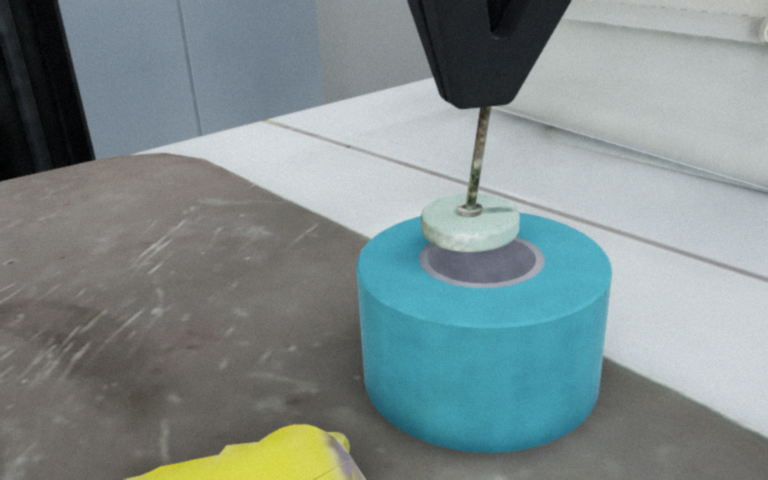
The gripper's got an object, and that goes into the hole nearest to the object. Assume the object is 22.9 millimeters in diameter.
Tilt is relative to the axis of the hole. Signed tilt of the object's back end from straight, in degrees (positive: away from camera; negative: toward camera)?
-2.0°
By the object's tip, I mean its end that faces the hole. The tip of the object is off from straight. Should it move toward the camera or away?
toward
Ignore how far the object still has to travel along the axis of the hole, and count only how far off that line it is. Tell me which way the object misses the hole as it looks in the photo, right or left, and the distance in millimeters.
Left, 2.8 millimeters
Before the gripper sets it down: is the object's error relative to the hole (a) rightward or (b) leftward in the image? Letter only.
b
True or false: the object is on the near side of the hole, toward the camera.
False
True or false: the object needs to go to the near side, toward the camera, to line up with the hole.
True
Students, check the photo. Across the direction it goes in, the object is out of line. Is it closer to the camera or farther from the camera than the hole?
Farther
